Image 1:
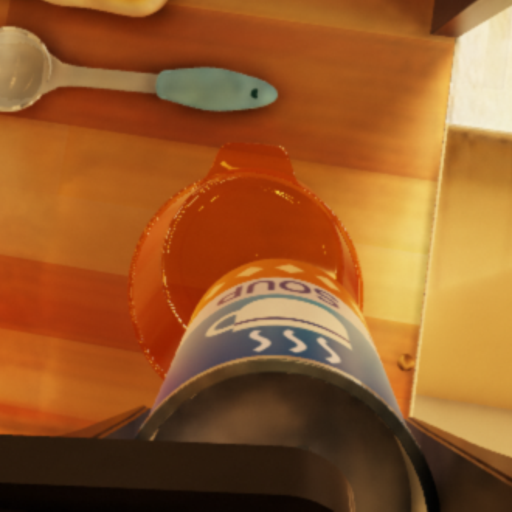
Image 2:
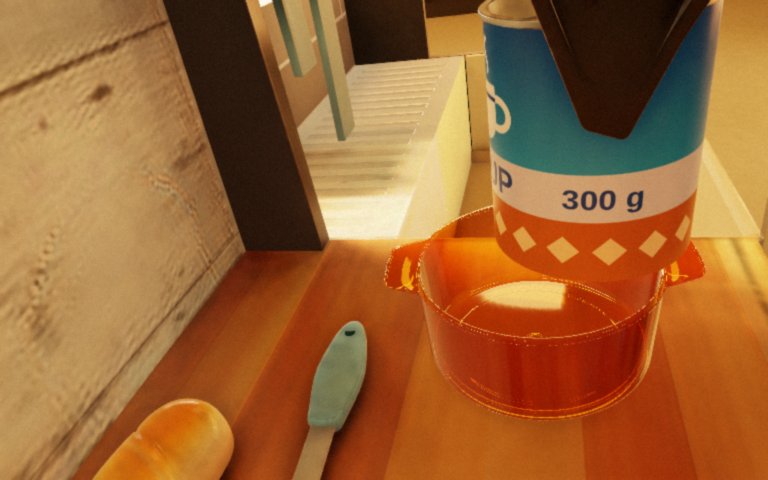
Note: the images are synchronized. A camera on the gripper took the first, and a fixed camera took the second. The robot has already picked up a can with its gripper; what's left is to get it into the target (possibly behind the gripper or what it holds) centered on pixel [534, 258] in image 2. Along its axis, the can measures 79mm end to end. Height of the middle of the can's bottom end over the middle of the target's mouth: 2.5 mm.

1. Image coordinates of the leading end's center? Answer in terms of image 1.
[277, 354]
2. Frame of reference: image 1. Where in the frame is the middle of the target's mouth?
[244, 291]
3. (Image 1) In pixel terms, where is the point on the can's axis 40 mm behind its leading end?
[276, 421]
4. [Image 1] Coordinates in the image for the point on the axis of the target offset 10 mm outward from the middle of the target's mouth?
[241, 301]
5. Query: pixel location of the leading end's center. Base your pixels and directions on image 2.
[587, 229]
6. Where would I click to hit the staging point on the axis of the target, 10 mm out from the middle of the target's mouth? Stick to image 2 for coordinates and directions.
[533, 234]
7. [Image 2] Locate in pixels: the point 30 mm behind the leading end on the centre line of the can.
[590, 151]
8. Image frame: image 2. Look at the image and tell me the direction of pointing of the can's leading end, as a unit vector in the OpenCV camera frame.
[0.15, 0.85, 0.50]
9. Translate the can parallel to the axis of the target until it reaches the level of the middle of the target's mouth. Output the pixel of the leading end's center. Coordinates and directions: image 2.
[587, 235]
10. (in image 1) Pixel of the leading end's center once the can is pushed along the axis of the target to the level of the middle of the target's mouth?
[277, 351]
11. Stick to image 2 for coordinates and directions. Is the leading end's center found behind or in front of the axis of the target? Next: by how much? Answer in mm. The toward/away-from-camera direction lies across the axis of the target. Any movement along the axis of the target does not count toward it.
Behind, 15.4 mm
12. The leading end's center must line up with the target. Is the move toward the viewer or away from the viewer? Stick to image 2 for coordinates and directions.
Toward
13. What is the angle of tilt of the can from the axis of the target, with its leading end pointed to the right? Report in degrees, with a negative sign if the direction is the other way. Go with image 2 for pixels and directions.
0.1
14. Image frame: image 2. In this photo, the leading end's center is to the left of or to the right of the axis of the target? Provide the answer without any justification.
Right
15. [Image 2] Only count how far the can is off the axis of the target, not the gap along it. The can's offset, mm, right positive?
17.8 mm
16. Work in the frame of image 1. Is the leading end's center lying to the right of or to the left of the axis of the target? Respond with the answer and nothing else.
Right
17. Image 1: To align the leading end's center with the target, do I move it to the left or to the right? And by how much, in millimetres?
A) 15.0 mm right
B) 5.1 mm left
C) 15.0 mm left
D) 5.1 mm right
C
